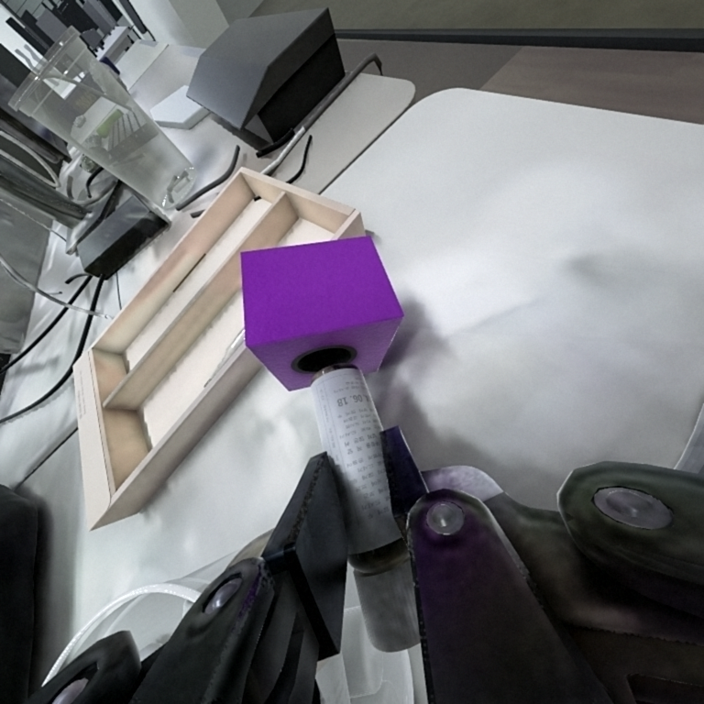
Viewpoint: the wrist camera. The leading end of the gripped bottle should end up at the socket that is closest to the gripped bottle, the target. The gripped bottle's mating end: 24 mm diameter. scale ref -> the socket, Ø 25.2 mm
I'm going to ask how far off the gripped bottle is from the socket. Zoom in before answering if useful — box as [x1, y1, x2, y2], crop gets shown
[130, 270, 460, 600]
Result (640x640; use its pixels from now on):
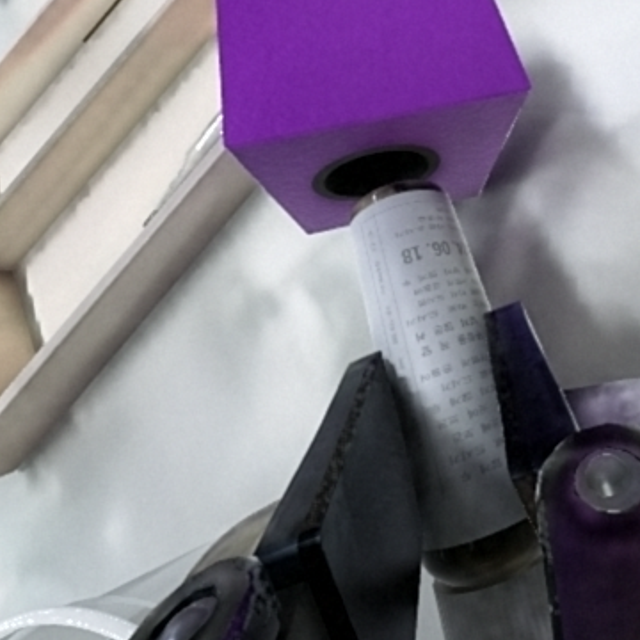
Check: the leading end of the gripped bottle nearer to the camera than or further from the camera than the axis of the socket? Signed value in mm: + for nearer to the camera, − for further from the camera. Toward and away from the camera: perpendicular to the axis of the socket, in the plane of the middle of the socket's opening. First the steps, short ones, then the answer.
Leading end at [397, 204], socket at [378, 175]
Gap along the axis ≈ 7.6 mm
Pushed straight in, it lands at [390, 175]
Its miss has a component of 2.4 px further from the camera
Scale that way ≈ 1.57 px/mm
Offset = 2.4 / 1.57 = 1.5 mm
Answer: -1.5
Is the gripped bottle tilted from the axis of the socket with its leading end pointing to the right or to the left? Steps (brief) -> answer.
Leading end at [397, 204]
50 mm back along its center line: [470, 457]
If it were straight, that would be at [455, 453]
The difference has a component of 12.5 px to the right
At about 5.64 px/mm, that's 12.5 / 5.64 = 2.2 mm
Its tail end leans asin(2.2 / 50) = 3° that way, so its leading end points to the left
Answer: Left
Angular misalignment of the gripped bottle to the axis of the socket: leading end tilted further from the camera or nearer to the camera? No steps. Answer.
Further
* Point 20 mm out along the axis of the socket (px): [396, 258]
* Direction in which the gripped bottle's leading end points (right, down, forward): [-0.29, -0.80, 0.53]
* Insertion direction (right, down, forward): [-0.25, -0.89, 0.39]
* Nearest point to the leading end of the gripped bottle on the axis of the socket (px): [384, 205]
